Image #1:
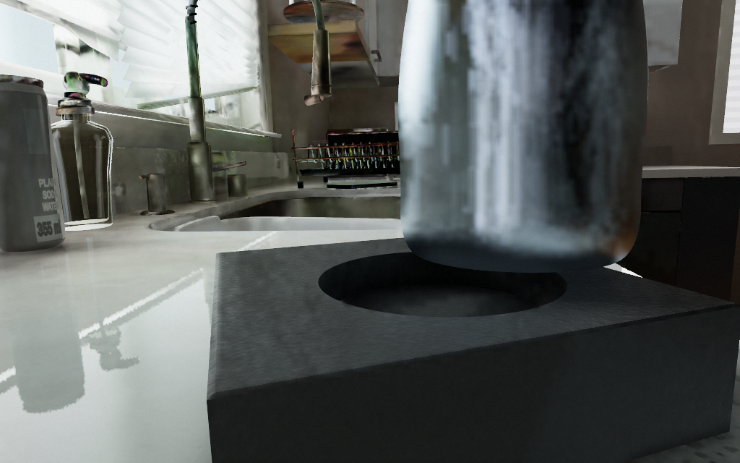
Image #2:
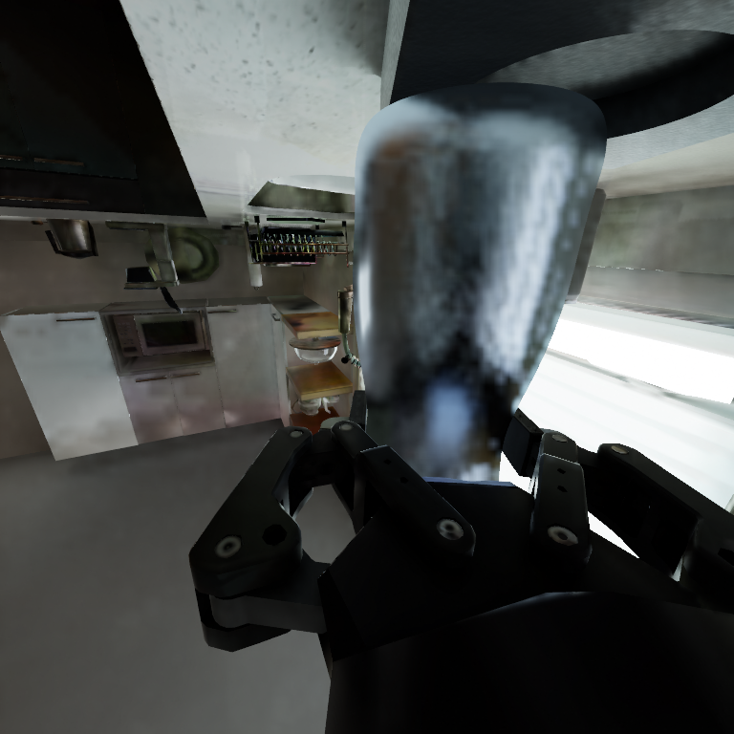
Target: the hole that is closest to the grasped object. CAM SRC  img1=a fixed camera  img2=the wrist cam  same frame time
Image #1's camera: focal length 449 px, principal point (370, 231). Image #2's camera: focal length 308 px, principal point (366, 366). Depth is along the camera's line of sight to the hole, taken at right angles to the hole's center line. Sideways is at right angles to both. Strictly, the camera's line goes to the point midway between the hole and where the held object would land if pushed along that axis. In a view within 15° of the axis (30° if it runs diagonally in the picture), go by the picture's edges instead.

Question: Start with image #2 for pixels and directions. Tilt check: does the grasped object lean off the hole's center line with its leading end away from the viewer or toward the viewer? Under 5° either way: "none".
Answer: none

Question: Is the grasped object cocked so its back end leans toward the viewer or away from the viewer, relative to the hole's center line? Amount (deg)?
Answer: 1° away

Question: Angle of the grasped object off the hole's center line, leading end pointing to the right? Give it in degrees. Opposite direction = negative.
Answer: 1
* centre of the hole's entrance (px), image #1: (437, 275)
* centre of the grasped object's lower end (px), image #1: (510, 251)
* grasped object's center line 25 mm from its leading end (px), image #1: (511, 185)
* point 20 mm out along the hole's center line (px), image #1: (437, 219)
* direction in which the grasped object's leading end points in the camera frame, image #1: [0.03, 0.99, 0.13]
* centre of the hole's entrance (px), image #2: (572, 110)
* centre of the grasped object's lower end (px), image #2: (473, 128)
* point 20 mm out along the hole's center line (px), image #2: (557, 178)
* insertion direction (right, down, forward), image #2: [0.02, -0.93, -0.37]
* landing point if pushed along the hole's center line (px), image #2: (475, 110)
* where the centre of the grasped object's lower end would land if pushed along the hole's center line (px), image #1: (510, 265)

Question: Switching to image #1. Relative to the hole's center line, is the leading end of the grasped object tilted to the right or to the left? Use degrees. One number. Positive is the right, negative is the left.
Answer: 0

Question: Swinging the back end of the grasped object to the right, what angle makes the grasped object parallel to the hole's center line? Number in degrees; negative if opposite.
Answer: 0
